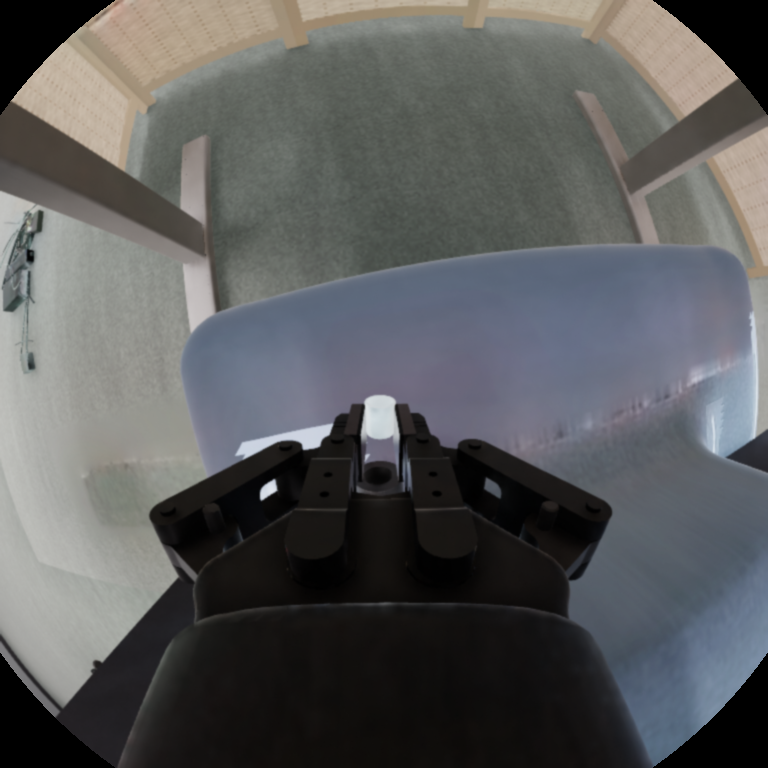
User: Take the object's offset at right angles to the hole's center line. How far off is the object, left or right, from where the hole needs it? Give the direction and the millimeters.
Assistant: 3.1 mm right
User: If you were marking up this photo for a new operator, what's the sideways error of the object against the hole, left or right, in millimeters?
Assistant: Right, 3.1 mm
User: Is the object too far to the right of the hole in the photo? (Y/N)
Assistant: Y
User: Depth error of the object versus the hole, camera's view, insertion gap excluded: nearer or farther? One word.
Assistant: farther
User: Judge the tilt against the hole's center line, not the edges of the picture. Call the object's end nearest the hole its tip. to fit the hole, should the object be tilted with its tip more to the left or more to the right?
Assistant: right
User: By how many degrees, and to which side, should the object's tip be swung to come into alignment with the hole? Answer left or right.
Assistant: 4 degrees, right
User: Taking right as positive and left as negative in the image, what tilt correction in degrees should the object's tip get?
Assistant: 4°
